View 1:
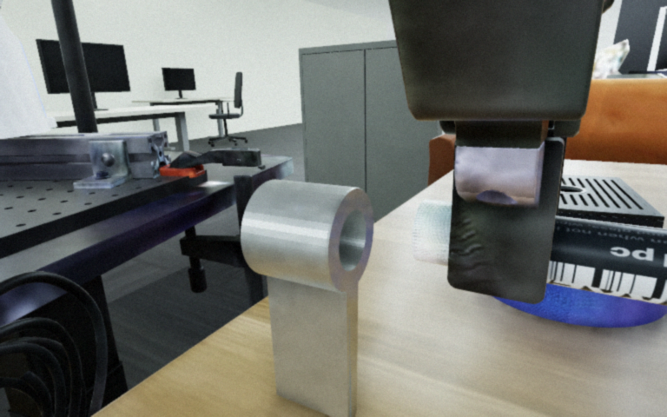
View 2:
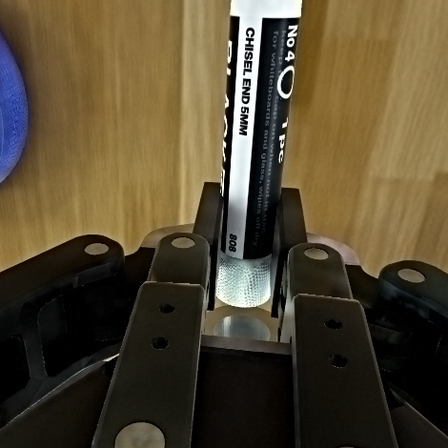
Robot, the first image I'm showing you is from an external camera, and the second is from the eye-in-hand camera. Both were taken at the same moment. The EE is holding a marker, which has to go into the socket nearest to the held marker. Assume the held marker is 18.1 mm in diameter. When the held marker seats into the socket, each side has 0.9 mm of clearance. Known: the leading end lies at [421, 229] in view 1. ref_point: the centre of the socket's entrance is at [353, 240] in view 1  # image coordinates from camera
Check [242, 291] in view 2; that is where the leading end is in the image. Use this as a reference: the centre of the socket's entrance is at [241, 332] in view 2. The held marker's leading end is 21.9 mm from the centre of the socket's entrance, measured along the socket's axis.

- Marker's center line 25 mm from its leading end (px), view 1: [513, 243]
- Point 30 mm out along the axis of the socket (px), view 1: [447, 255]
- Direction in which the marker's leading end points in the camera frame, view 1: [-0.87, -0.12, 0.48]
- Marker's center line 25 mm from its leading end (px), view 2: [247, 221]
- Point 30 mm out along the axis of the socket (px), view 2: [246, 259]
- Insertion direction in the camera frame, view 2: [0.01, 0.88, 0.48]
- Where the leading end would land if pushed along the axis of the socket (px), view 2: [239, 344]
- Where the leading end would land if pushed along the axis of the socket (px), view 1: [354, 220]
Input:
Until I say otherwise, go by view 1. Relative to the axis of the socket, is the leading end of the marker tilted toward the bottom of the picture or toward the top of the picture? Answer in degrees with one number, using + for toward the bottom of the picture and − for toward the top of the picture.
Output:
-0.8
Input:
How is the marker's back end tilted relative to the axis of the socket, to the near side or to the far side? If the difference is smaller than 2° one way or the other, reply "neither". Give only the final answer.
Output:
neither
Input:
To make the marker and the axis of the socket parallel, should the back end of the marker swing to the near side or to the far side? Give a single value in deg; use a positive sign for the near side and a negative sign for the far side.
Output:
-0.9
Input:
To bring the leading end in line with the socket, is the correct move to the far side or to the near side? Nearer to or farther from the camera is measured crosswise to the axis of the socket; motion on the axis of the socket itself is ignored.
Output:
Far side
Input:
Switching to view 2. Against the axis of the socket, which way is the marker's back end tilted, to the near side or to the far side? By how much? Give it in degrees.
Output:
Far side, 0.4°
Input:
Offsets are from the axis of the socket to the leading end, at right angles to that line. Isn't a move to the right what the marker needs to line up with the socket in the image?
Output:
Yes
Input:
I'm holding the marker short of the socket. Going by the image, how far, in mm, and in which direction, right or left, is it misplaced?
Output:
0.7 mm, left
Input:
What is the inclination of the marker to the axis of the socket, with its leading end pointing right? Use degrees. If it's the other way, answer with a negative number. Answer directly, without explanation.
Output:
-1.1
